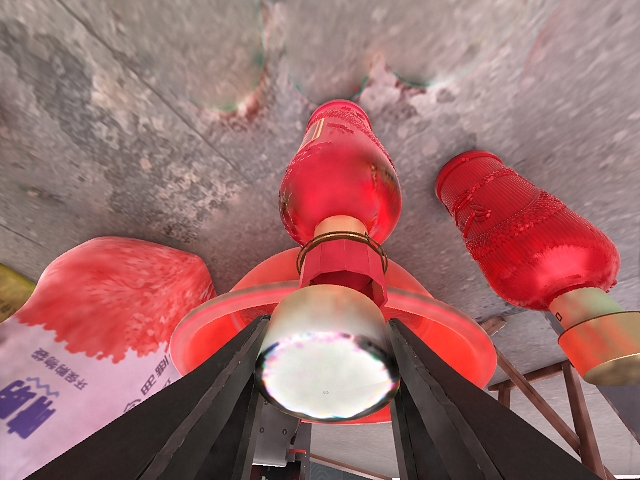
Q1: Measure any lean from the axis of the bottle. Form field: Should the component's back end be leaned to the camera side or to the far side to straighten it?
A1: The back end should be leaned 13° to the far side.
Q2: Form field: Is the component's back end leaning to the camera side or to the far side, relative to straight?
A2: The back end leans 13° to the camera side.
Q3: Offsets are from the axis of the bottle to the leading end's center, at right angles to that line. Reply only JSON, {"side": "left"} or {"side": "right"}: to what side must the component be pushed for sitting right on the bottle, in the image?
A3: {"side": "right"}
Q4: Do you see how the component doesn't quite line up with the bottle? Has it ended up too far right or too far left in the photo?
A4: It's ended up too far left.
